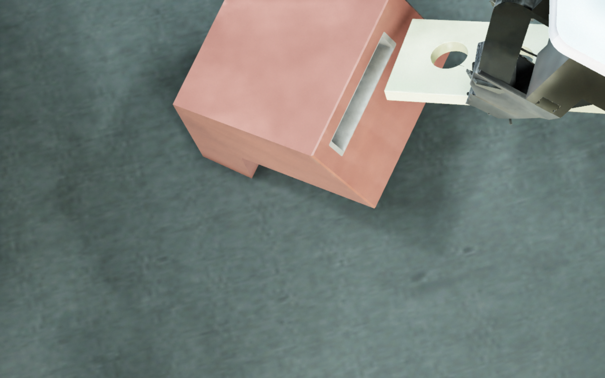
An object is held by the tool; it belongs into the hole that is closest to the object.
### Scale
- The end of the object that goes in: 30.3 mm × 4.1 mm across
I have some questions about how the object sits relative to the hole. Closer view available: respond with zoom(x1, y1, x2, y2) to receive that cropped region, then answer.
zoom(280, 0, 510, 230)
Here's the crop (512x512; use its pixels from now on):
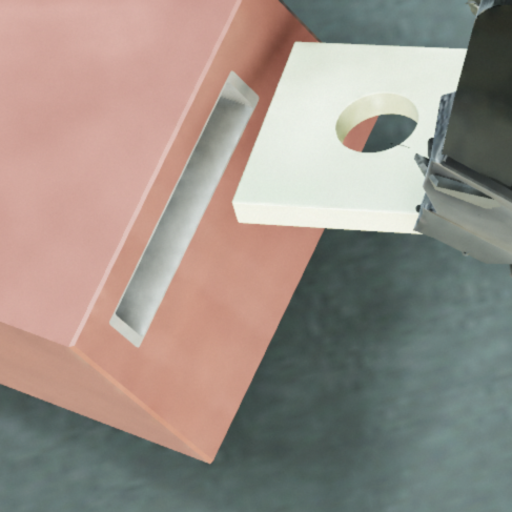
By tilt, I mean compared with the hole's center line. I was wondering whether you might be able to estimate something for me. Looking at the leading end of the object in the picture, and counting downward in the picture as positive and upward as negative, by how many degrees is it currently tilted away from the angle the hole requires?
+15°
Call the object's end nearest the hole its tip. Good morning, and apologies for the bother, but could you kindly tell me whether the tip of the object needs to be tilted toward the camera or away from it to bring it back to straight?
Away
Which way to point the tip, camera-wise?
Away from the camera.
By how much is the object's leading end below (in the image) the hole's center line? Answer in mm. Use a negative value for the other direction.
-13.4
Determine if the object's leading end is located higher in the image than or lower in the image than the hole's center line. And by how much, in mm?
Higher, 13.4 mm
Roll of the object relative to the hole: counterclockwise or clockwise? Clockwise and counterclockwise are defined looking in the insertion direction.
Clockwise
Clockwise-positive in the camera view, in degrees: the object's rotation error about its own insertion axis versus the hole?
23°
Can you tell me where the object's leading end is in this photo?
(266, 131)
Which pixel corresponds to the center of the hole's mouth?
(184, 209)
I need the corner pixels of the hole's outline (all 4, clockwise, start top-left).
(227, 80), (254, 106), (142, 337), (114, 314)
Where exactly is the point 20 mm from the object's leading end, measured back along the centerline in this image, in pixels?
(408, 139)
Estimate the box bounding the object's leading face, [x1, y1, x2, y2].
[231, 40, 300, 223]
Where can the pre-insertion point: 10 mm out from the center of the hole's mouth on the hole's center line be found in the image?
(245, 230)
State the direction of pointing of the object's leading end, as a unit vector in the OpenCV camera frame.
[-0.92, -0.07, 0.38]
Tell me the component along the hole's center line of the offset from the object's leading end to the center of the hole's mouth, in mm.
8.5 mm
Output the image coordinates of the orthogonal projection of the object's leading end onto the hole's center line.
(236, 227)
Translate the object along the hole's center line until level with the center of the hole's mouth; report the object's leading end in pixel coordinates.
(214, 113)
